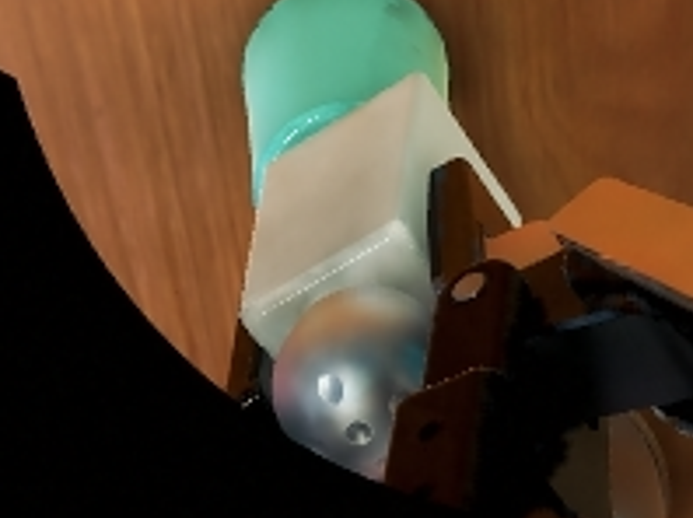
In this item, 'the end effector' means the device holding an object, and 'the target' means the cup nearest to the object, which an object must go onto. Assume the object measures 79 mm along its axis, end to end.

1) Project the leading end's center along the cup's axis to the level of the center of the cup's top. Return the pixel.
(391, 180)
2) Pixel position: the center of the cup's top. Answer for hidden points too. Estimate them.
(355, 198)
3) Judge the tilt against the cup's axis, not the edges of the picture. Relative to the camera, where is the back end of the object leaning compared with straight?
Toward the camera
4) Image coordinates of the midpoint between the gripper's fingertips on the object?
(384, 258)
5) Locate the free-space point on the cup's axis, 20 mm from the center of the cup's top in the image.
(359, 248)
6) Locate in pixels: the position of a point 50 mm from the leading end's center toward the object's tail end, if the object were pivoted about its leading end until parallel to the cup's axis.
(414, 337)
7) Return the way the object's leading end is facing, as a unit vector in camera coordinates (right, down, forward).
[0.06, -0.41, 0.91]
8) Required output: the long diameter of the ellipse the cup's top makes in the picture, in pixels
200 px
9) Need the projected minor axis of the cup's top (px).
178 px
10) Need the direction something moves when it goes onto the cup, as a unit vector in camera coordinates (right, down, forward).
[-0.06, -0.46, 0.89]
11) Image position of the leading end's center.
(393, 192)
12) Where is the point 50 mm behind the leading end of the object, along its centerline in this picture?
(374, 323)
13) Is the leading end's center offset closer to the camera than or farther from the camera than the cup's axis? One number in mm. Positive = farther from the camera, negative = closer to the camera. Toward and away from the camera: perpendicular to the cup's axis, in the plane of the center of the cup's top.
-3.0
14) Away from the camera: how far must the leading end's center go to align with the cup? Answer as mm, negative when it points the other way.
+3.0
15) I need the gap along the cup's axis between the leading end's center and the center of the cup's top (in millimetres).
5.2 mm
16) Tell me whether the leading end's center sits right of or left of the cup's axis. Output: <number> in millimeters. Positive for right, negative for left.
+7.2
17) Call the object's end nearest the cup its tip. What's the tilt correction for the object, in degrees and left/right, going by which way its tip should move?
7° left
